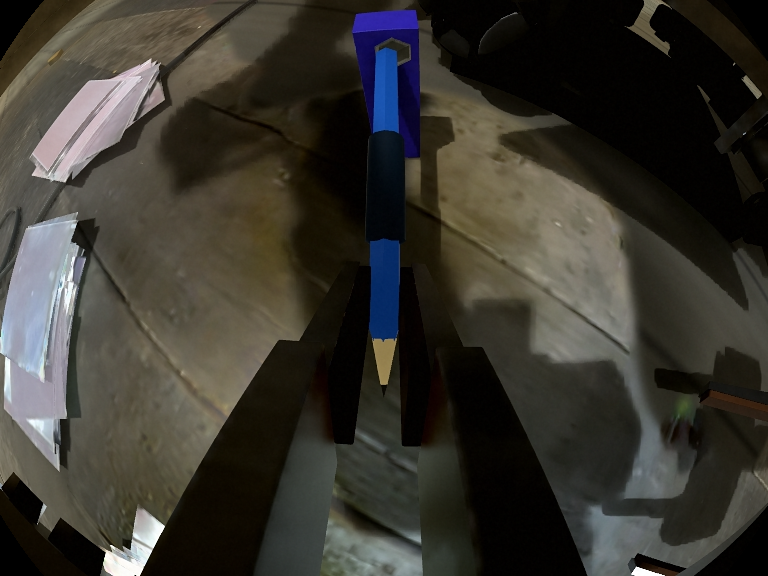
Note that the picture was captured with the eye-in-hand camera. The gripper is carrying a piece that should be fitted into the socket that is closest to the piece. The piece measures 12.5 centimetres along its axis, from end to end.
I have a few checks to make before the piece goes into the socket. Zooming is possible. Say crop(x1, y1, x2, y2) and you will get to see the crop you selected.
crop(350, 20, 450, 120)
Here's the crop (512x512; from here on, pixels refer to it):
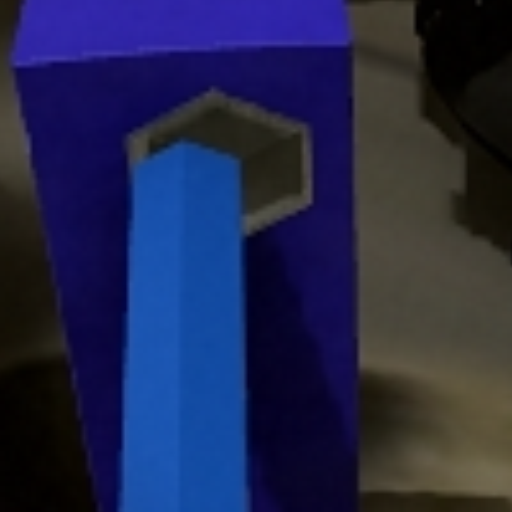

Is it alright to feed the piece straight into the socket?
No. Tilt the piece's tail end 9° toward the viewer, pivoting on its leading end. Shift the piece 0.0025 m to the right. Then push it straight in.

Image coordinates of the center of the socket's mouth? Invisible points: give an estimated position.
[220, 169]

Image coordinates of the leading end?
[188, 183]

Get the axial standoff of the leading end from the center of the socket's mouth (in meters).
0.0014 m

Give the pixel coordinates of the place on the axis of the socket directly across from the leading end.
[220, 177]

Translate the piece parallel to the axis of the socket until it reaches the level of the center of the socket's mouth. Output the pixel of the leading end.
[188, 175]

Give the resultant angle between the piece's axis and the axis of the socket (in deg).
9°
